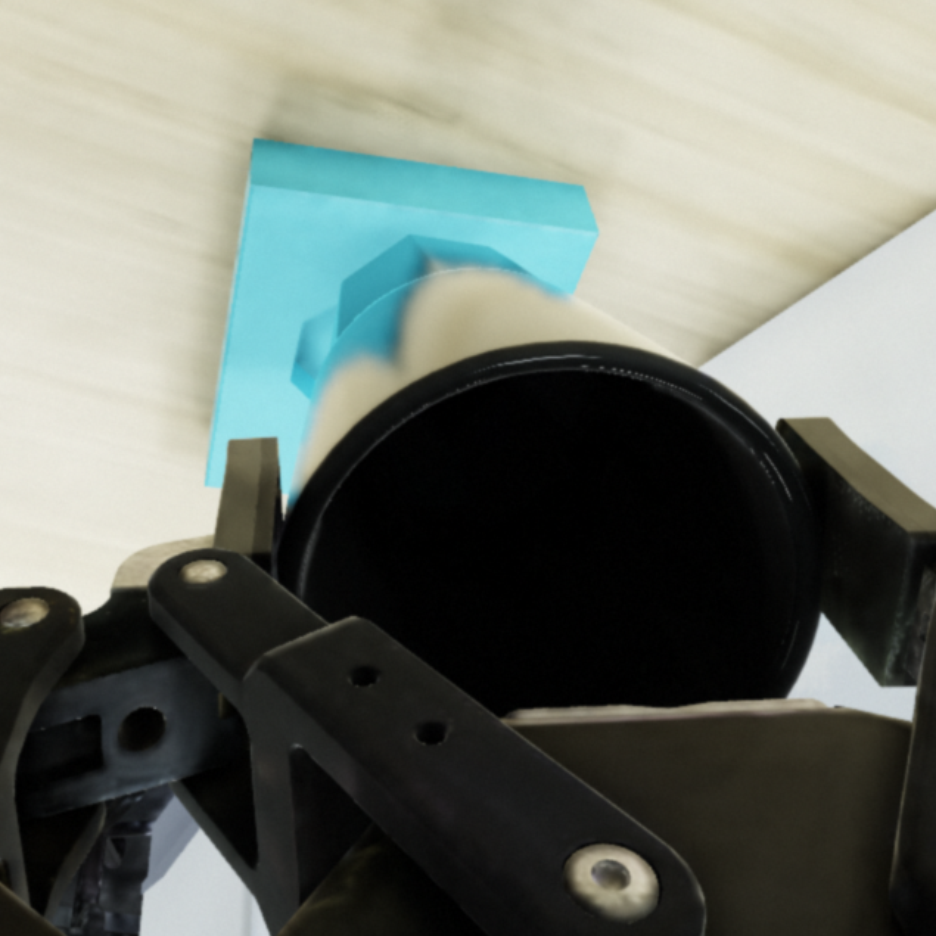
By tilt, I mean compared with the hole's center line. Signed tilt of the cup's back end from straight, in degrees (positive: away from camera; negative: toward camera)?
-25°

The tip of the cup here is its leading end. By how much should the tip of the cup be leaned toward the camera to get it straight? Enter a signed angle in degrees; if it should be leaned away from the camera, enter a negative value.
25°

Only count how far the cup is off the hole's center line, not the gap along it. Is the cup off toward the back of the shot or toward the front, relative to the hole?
Toward the front

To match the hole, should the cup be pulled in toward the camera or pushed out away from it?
Pushed out

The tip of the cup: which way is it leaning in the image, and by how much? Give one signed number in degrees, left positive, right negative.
4°

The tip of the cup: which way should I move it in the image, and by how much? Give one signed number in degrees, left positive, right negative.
-4°

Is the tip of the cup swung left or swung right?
It's swung left.

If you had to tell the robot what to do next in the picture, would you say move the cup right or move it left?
I'd say move it left.

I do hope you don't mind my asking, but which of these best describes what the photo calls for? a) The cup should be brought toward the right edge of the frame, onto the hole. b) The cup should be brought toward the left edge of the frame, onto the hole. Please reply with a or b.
b
